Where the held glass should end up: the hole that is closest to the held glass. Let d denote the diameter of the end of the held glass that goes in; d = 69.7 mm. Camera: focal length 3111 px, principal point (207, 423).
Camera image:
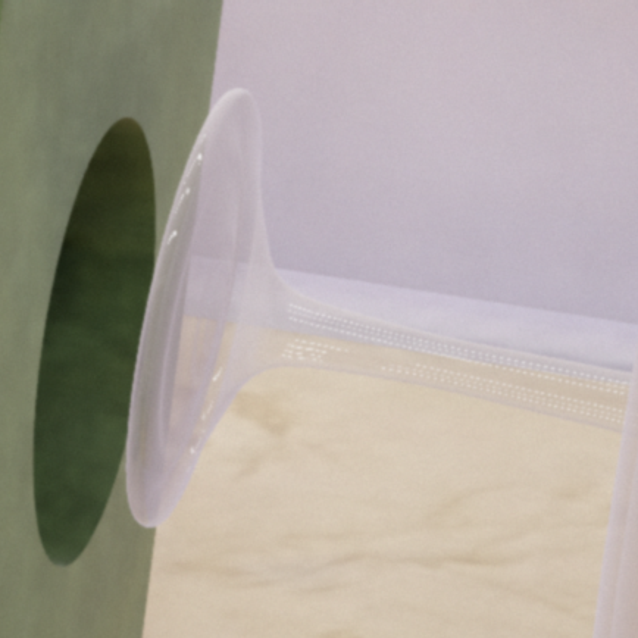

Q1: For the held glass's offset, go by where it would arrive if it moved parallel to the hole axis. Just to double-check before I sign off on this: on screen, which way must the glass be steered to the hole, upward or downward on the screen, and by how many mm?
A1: Downward, 8 mm
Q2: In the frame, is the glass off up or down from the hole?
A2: up
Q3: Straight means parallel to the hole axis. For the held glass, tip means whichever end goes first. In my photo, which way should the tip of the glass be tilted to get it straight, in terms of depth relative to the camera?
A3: Away from the camera
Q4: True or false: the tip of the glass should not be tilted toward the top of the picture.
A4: True
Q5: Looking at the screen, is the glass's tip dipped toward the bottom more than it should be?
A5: No
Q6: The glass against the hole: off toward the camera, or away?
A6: toward the camera
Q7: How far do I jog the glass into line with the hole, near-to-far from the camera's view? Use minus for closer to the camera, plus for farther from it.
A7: +2 mm
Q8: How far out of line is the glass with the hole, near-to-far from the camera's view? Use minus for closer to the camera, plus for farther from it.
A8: -2 mm
